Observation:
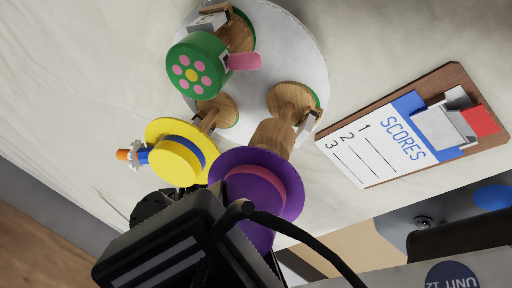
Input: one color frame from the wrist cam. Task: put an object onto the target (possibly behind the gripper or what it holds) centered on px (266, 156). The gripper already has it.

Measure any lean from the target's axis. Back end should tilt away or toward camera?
away

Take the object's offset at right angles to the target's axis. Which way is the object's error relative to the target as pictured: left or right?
Right

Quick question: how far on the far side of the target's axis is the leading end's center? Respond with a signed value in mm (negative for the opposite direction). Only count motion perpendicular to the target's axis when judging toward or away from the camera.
-3.5

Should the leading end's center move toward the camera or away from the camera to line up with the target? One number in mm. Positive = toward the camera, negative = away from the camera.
-3.5
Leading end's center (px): (255, 189)
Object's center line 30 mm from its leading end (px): (243, 216)
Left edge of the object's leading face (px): (210, 168)
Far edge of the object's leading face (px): (240, 222)
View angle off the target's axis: 48°
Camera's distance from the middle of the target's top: 25.4 cm
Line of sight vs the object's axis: 40°
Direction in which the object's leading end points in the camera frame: [0.27, -0.46, 0.85]
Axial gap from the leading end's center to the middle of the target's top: 39.0 mm
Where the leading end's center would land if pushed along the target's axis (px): (270, 155)
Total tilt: 15°
